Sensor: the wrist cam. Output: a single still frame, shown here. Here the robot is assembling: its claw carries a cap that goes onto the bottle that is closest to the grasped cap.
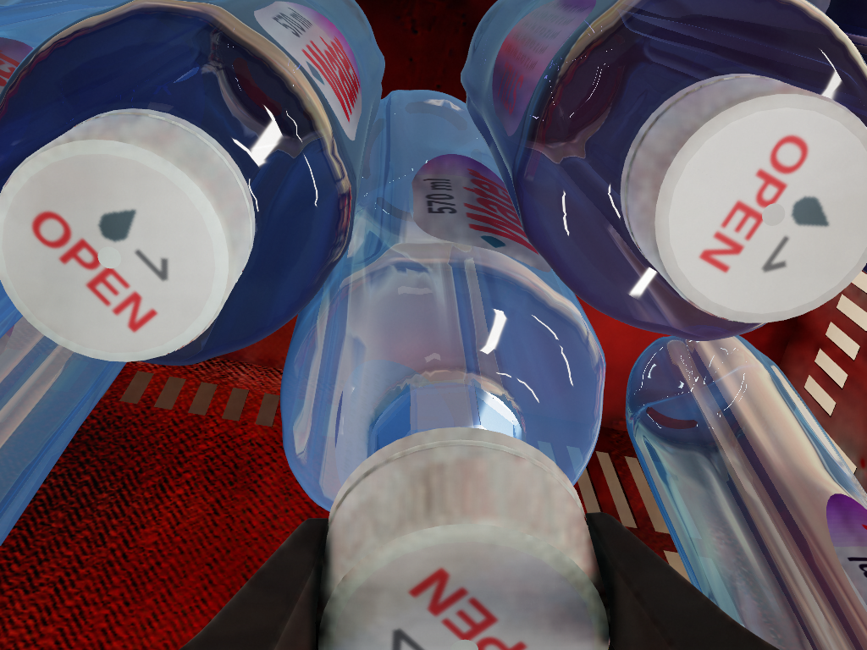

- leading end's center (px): (456, 539)
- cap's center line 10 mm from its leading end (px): (460, 591)
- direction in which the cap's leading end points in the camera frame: [-0.02, -0.38, 0.92]
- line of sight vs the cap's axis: 35 deg
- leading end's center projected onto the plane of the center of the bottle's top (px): (447, 443)

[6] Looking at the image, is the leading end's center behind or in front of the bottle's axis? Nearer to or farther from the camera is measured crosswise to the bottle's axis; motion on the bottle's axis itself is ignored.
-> in front

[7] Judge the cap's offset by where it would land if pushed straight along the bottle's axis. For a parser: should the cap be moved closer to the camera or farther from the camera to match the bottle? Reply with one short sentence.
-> It should be moved farther from the camera.
